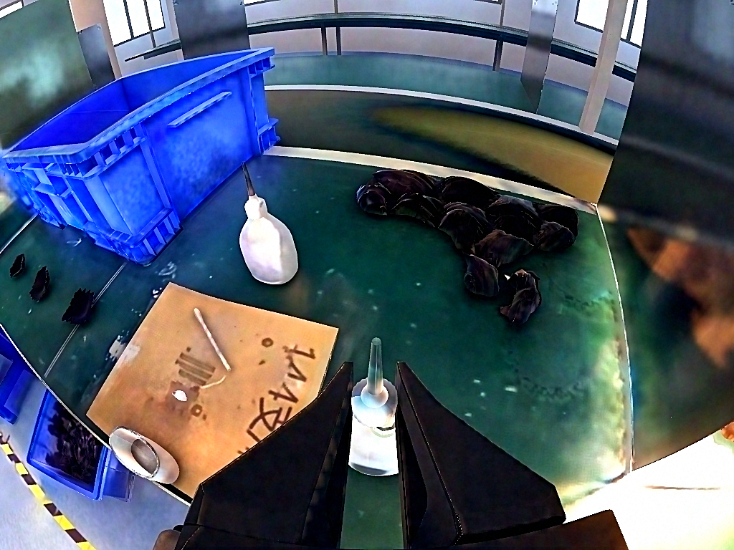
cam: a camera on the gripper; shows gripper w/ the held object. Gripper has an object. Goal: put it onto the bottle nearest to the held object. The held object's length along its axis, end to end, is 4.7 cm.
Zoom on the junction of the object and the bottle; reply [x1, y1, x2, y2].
[320, 350, 440, 470]
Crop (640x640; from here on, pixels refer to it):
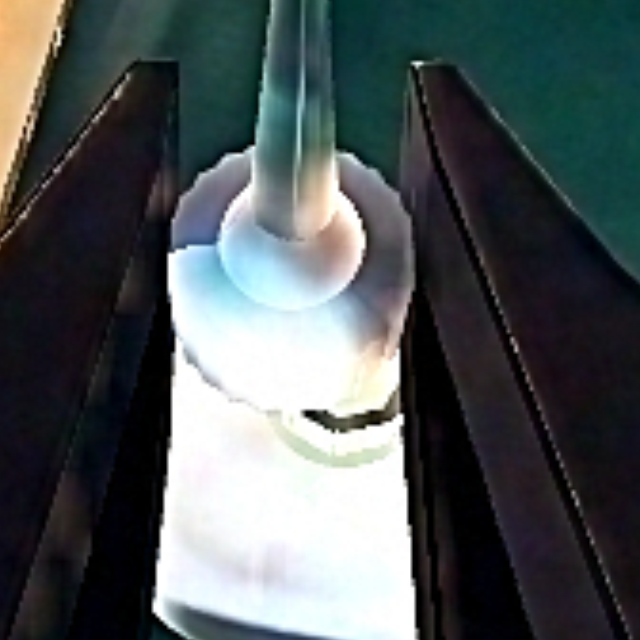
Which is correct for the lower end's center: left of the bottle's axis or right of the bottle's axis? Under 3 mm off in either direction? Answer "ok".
left
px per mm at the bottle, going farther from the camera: 11.4
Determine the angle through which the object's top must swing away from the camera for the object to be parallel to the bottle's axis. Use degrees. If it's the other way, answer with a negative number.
-1.7
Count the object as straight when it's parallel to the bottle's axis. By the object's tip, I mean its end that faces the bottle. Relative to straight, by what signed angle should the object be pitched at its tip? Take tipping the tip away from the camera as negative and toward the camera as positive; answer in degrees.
-1.7°
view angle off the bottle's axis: 16.2 degrees
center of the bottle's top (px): [347, 363]
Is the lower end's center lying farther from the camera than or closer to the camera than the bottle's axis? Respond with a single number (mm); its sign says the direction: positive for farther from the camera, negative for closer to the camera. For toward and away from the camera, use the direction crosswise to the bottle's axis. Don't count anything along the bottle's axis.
-3.5
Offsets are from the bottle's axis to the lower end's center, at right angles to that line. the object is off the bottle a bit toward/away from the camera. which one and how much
toward, 3.5 mm
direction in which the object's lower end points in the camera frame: [0.01, 0.68, 0.73]
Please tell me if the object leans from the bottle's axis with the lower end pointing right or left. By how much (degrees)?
0.2 degrees left
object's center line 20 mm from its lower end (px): [292, 188]
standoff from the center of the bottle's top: 26.0 mm
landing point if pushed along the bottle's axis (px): [287, 399]
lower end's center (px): [289, 303]
